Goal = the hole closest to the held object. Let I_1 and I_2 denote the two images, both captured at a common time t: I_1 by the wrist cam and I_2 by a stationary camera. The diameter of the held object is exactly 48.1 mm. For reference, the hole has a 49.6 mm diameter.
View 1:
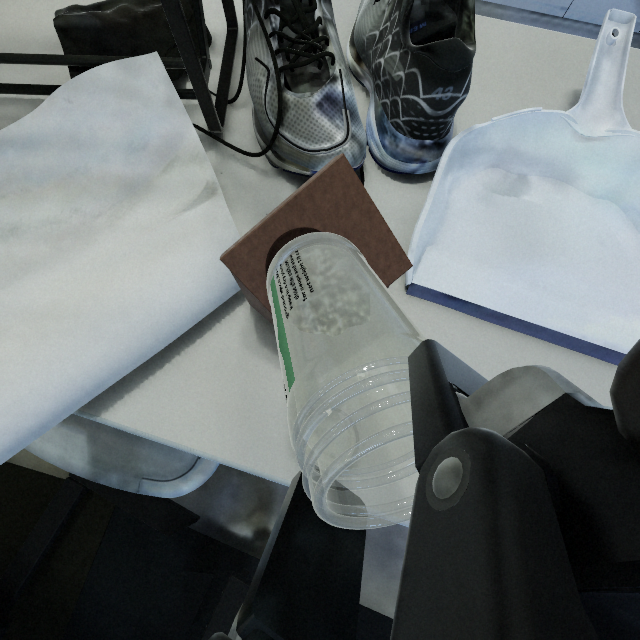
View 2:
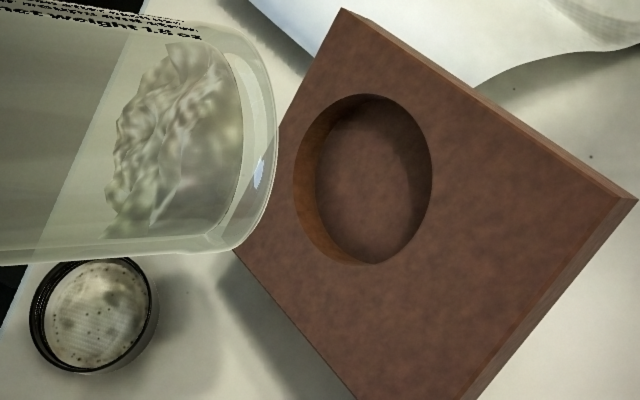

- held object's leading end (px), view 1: (316, 279)
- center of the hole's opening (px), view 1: (304, 267)
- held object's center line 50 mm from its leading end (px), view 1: (345, 345)
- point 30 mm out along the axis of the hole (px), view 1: (314, 278)
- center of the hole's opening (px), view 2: (356, 179)
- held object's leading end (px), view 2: (222, 140)
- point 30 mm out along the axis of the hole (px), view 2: (284, 173)
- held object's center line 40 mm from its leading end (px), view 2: (20, 132)
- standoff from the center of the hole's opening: 53.6 mm
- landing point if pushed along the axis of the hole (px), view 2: (367, 160)
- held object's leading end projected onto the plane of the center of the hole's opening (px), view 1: (297, 259)
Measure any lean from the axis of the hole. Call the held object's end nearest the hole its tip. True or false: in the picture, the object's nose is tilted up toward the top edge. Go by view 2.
True
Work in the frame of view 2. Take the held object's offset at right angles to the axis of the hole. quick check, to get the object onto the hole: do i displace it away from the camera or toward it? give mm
away from the camera, 3.1 mm
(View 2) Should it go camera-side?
No.
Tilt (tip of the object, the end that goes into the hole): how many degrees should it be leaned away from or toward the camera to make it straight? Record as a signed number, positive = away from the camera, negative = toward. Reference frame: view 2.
13°
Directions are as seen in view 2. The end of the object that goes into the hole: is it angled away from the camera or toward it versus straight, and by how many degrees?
Toward the camera, 13°
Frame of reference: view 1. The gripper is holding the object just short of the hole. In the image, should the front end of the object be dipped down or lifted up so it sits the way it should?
down
